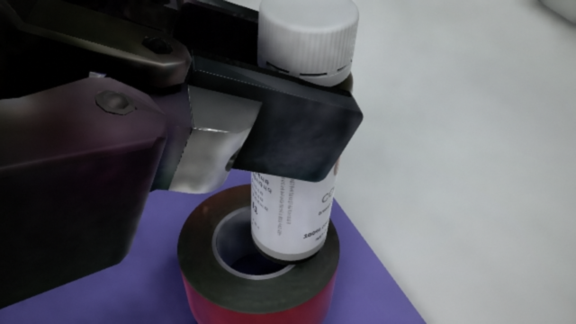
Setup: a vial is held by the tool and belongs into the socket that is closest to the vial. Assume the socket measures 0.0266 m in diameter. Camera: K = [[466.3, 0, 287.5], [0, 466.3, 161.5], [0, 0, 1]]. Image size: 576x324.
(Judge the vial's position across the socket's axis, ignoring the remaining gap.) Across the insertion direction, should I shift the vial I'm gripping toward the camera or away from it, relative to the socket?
I should shift it toward the camera.

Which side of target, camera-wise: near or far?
Far.

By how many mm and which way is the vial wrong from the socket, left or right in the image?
9.5 mm right
